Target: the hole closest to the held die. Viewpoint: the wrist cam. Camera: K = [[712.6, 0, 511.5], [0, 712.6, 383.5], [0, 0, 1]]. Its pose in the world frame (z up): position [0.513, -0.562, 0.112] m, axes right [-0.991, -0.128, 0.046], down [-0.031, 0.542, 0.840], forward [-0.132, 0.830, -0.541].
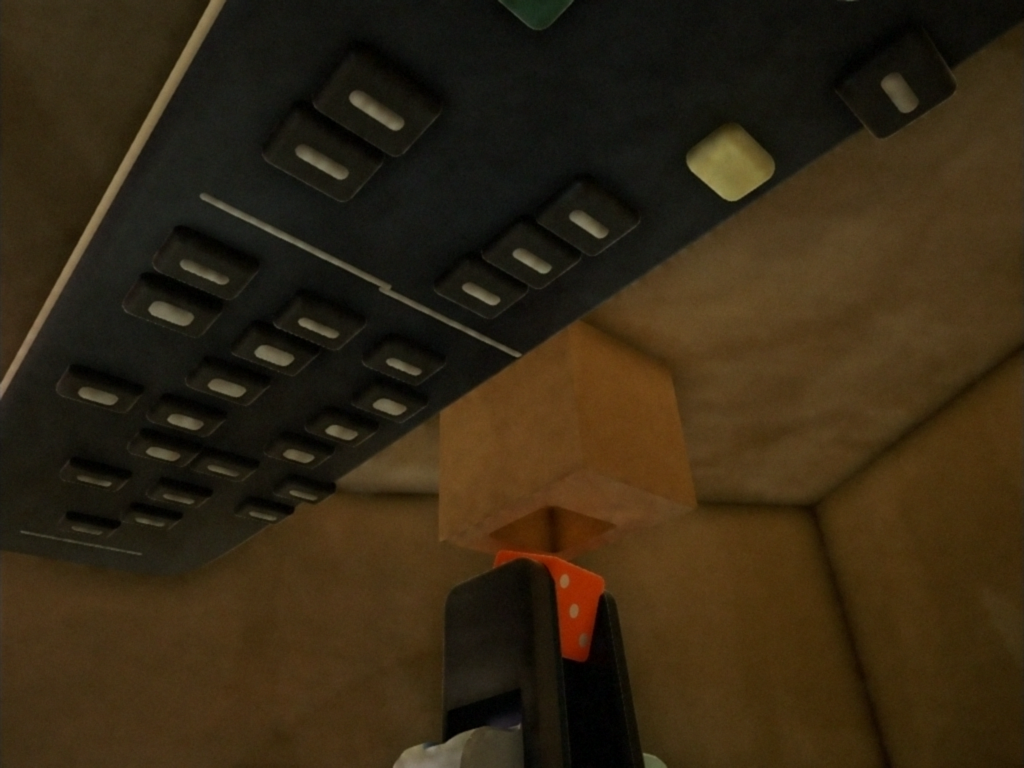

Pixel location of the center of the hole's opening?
(552, 531)
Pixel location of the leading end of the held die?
(551, 562)
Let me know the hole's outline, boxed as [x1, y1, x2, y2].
[483, 503, 621, 554]
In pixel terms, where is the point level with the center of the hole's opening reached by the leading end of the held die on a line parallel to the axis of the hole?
(550, 541)
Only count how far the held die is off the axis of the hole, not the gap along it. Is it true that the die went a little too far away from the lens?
Yes
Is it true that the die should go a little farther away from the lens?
No
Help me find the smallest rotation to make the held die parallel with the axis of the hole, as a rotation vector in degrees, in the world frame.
[14, -16, 0]
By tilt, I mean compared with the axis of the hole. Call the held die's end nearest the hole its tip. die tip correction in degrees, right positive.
-18
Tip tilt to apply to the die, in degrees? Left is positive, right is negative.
+18°
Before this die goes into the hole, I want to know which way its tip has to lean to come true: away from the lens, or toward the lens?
Away from the lens
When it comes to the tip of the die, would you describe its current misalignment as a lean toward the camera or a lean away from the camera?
Toward
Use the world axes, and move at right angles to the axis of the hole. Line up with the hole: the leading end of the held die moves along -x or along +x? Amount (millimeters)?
0.5 mm +x
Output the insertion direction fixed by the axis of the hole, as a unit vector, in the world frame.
[0.00, 0.00, -1.00]
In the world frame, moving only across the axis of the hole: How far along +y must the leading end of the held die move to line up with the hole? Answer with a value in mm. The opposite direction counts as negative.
-5.2
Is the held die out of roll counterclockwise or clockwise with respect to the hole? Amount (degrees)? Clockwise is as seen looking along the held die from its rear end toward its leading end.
7° clockwise
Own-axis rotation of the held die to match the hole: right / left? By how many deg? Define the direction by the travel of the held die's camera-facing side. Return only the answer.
7° left
